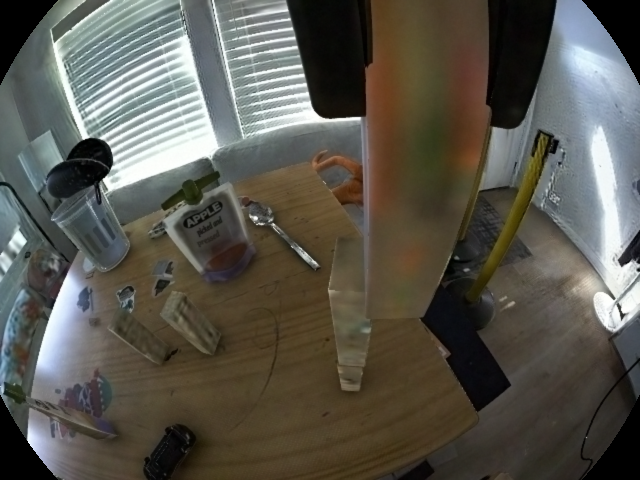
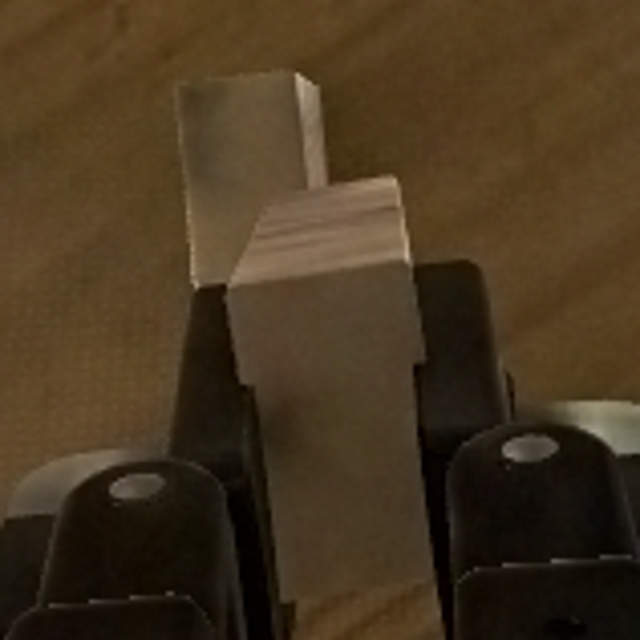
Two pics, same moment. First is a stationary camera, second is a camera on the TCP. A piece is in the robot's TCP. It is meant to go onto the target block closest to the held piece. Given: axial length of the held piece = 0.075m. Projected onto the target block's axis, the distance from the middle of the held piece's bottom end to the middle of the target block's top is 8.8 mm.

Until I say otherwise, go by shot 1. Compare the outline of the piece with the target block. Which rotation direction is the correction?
Clockwise
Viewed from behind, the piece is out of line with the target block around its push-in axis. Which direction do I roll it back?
Clockwise
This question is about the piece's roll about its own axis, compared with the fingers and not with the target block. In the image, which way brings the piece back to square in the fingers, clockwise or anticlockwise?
clockwise
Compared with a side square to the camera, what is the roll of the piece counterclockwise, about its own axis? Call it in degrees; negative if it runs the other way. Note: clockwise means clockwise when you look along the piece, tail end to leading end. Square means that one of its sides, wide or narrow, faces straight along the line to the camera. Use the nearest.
+14
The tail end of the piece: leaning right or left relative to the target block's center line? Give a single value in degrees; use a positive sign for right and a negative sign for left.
+1
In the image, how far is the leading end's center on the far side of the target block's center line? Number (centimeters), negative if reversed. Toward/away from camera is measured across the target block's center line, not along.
-1.3
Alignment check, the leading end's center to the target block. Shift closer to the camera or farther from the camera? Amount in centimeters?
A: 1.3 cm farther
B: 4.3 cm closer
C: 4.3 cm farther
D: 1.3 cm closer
A
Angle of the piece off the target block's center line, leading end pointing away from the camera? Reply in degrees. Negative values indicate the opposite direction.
+2
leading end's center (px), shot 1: [391, 278]
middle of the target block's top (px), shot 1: [354, 261]
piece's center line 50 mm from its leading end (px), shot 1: [411, 78]
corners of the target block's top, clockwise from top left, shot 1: [336, 235], [376, 236], [376, 292], [327, 290]
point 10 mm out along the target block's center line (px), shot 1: [353, 240]
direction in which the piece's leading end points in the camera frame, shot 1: [0.12, 0.70, 0.71]
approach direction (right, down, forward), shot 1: [0.12, 0.72, 0.68]
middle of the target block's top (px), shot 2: [244, 179]
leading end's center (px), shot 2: [350, 292]
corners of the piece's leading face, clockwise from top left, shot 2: [268, 195], [396, 174], [434, 392], [304, 412]
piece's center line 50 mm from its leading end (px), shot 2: [349, 367]
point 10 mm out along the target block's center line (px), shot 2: [239, 183]
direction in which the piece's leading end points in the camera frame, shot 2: [0.08, 0.08, 0.99]
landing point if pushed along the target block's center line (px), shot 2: [351, 285]
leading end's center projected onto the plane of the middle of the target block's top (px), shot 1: [388, 296]
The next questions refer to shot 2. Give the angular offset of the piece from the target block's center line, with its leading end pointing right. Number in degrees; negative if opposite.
-1
